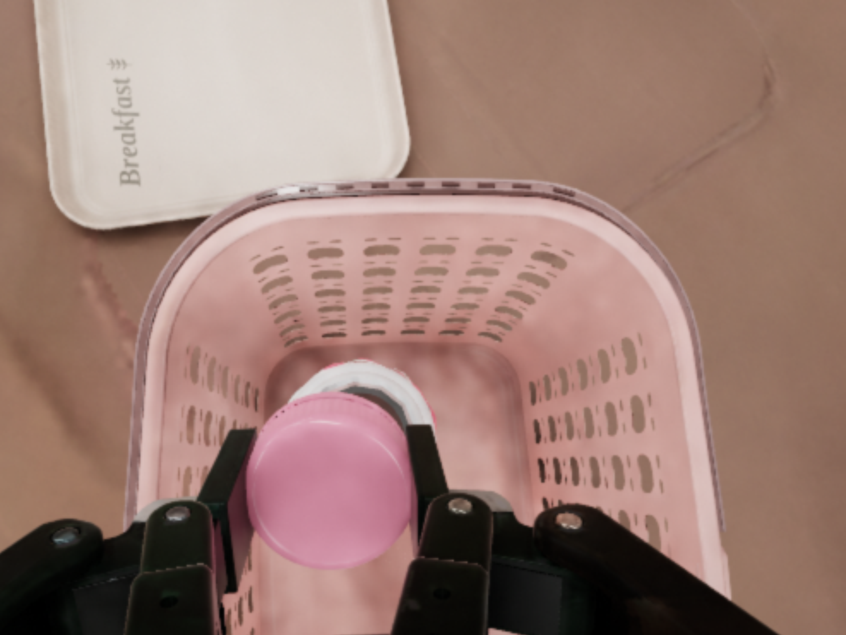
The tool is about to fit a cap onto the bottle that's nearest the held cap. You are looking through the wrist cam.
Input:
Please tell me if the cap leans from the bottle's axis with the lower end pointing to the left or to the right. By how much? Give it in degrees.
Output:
0°
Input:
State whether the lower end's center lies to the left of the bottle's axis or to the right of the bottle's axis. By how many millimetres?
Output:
left, 6.9 mm
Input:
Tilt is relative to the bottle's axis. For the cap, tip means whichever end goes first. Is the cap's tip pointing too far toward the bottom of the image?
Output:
No
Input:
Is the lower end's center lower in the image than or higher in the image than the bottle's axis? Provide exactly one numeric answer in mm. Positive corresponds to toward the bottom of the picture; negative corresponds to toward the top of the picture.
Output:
7.7
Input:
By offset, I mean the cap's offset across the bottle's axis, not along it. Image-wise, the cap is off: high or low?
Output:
Low
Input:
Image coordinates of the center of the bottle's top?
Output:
(359, 437)
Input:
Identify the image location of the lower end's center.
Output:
(332, 467)
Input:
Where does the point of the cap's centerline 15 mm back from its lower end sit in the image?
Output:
(329, 496)
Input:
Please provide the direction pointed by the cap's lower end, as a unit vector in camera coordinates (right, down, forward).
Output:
[0.00, -0.27, 0.96]
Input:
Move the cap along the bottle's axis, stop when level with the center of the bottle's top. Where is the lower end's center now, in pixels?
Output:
(334, 465)
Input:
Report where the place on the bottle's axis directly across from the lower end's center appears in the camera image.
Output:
(359, 436)
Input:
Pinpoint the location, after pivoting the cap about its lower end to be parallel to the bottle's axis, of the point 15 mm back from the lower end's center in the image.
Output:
(329, 469)
